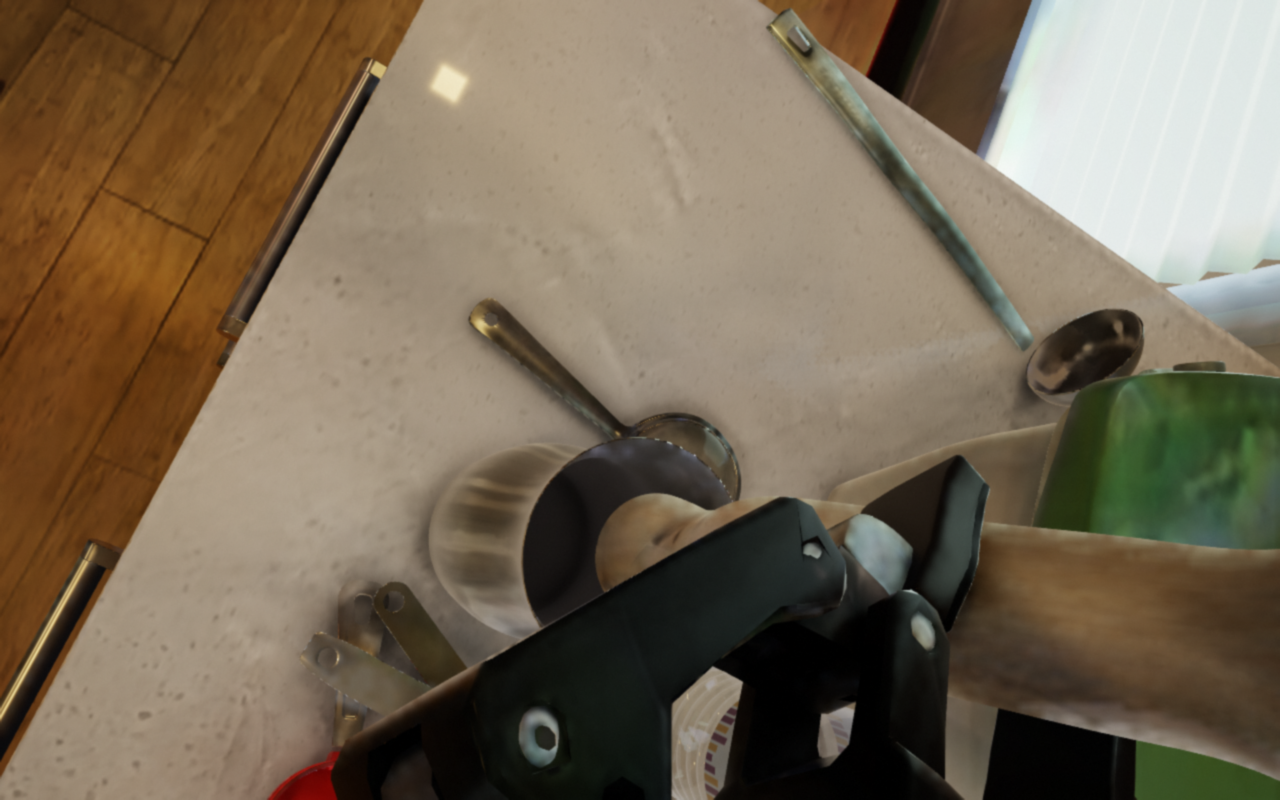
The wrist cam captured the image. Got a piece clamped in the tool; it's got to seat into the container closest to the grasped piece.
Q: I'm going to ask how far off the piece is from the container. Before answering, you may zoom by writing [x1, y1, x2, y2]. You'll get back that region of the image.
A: [470, 310, 910, 750]
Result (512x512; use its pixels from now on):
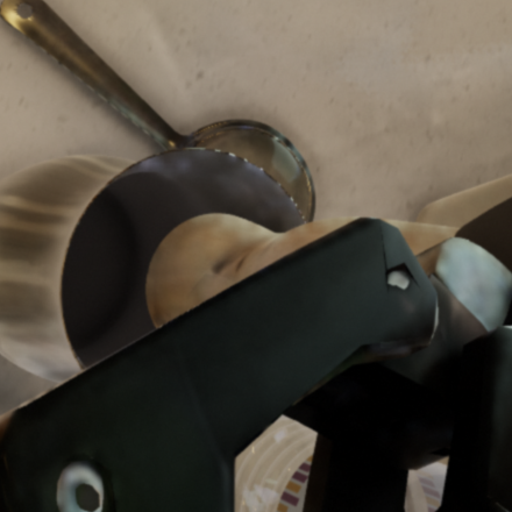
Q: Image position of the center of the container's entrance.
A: (195, 286)
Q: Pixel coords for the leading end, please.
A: (215, 287)
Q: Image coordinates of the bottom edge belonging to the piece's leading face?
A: (204, 360)
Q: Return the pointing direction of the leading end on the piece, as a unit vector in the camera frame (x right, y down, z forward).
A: [-0.29, 0.09, 0.95]
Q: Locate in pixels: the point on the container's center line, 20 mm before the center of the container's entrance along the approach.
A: (223, 290)
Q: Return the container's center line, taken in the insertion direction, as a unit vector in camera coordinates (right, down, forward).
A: [-0.39, 0.08, 0.92]
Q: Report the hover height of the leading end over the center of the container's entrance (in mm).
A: 2.9 mm
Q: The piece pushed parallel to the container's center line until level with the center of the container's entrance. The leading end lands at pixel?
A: (211, 286)
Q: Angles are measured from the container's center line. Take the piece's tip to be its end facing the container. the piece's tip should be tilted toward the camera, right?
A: yes
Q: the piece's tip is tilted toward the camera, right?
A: no
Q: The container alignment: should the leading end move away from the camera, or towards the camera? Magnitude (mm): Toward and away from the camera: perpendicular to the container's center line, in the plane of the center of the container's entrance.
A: towards, 4.9 mm
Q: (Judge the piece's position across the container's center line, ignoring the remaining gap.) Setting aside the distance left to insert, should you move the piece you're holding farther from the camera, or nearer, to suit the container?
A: Nearer
